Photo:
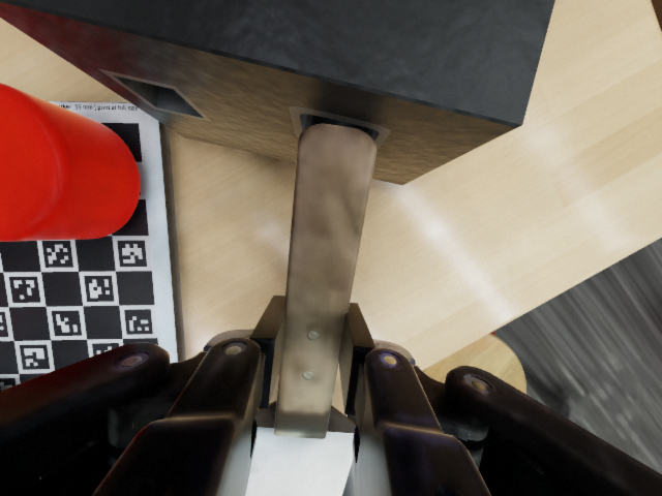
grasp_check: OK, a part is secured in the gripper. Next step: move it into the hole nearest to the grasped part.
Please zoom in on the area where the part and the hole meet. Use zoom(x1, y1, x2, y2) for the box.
zoom(140, 10, 550, 420)
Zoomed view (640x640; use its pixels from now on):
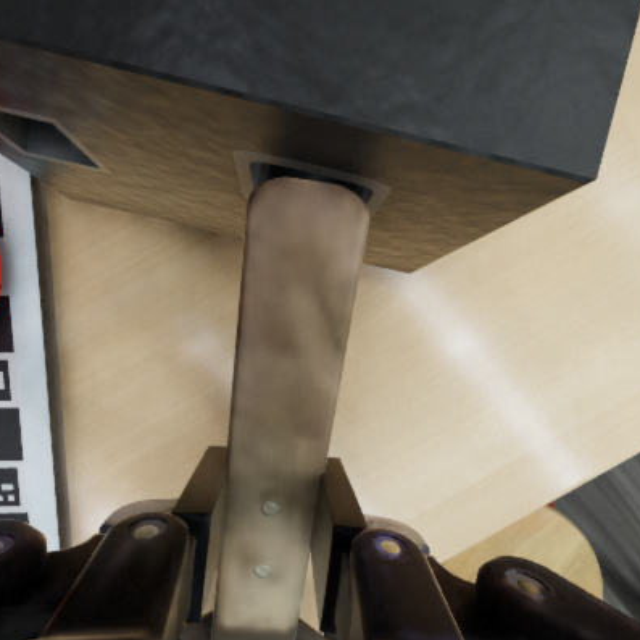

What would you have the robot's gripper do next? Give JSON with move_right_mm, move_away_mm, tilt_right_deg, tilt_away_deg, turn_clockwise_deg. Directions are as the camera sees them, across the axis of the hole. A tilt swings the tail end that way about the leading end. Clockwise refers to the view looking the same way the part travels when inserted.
{"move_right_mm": -0.1, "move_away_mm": 3.8, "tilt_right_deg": -4, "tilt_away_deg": 0, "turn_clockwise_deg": 0}
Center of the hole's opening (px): x=307, y=200
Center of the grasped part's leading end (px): x=308, y=200
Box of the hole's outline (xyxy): [250, 162, 370, 226]
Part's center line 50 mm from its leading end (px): x=283, y=408
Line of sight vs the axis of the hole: 69°
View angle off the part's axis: 69°
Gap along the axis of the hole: 1.4 mm
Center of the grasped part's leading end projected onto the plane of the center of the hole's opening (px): x=309, y=194
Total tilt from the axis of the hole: 4°
